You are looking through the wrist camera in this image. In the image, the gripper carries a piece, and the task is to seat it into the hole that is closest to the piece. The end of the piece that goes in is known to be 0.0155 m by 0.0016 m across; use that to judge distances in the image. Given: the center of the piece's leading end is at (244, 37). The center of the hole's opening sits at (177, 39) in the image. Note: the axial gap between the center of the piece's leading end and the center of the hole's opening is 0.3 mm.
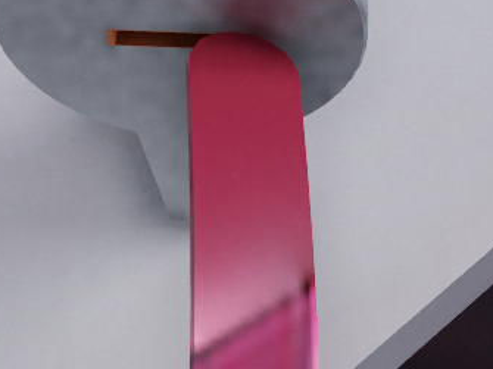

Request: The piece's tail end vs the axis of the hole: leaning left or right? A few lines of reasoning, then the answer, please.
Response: Leading end at (244, 37)
30 mm back along its center line: (244, 240)
If it were straight, that would be at (229, 241)
The difference has a component of 15.1 px right
At about 8.39 px/mm, that's 15.1 / 8.39 = 1.8 mm
Its tail end leans asin(1.8 / 30) = 3° that way, so its leading end points left
=> Right
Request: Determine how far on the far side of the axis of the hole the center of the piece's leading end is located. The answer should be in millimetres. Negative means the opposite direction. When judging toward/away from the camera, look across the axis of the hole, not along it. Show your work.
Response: Leading end at (244, 37), hole at (177, 39)
Gap along the axis ≈ 0.3 mm
Pushed straight in, it lands at (245, 35)
Its miss has a component of 11.0 px toward the camera
Scale that way ≈ 4.63 px/mm
Offset = 11.0 / 4.63 = 2.4 mm
=> -2.4
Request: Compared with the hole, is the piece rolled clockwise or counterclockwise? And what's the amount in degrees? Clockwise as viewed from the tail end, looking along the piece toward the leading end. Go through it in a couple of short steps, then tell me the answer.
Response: Across its leading end, its midline runs from (208, 29) to (280, 44)
Matched to the hole, that would run from (206, 37) to (283, 36)
So it's rolled about 21° clockwise
=> 21° clockwise
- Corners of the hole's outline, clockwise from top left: (112, 30), (241, 34), (241, 49), (115, 44)
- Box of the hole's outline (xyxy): [112, 30, 241, 49]
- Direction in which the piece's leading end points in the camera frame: [0.01, -0.90, 0.44]
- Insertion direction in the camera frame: [0.07, -0.90, 0.44]
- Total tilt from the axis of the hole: 3°
